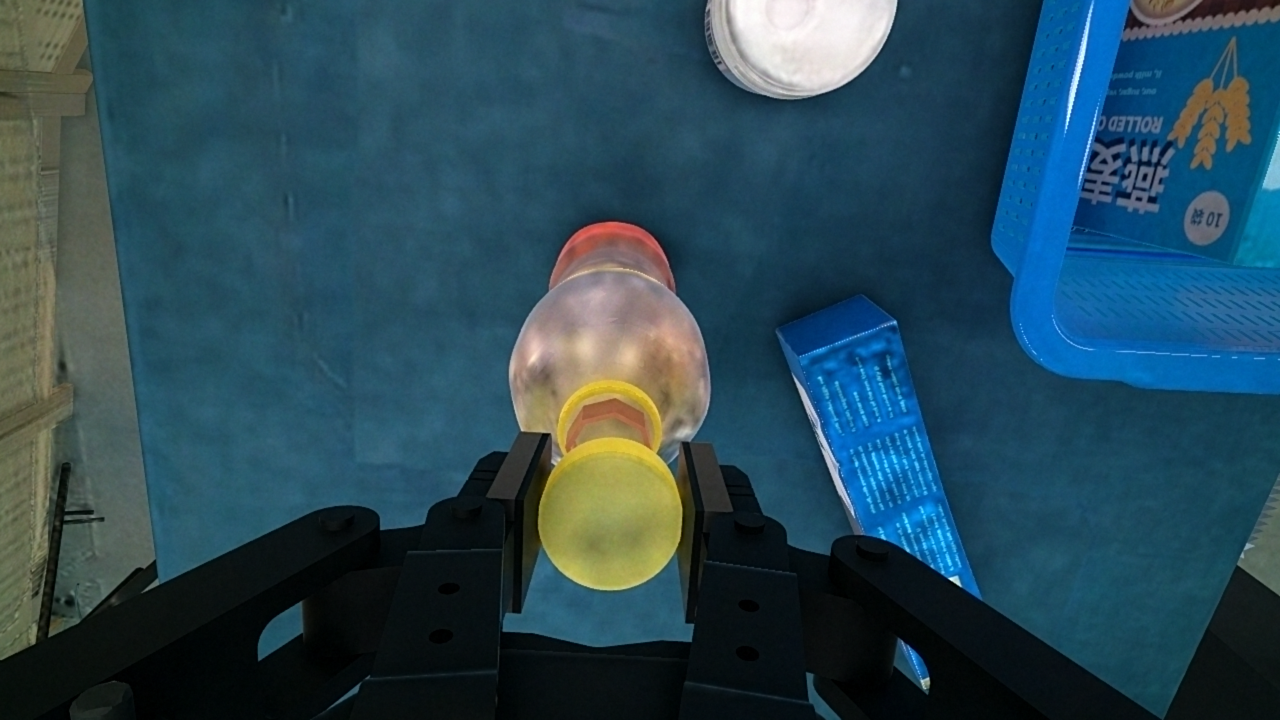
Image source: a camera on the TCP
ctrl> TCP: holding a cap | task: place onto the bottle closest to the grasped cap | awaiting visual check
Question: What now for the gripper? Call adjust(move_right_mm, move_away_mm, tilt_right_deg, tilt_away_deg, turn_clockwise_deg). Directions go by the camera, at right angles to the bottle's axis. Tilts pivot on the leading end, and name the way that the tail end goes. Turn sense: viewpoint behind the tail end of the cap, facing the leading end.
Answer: adjust(-0.7, 7.1, 0, 13, 0)
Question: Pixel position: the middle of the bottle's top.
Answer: [609, 452]
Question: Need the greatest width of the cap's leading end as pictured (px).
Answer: 134
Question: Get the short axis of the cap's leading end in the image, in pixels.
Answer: 129
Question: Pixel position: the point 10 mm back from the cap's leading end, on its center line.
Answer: [610, 516]
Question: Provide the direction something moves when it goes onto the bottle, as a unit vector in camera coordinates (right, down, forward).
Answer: [-0.03, -0.34, 0.94]
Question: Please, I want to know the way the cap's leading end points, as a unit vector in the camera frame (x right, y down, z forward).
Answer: [-0.03, -0.11, 0.99]
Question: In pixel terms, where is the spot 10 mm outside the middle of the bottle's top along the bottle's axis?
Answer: [608, 470]
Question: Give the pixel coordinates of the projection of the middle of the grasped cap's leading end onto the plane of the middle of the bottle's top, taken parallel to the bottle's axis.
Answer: [612, 428]
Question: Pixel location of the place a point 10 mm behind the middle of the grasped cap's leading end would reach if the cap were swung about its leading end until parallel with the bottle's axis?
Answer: [611, 526]
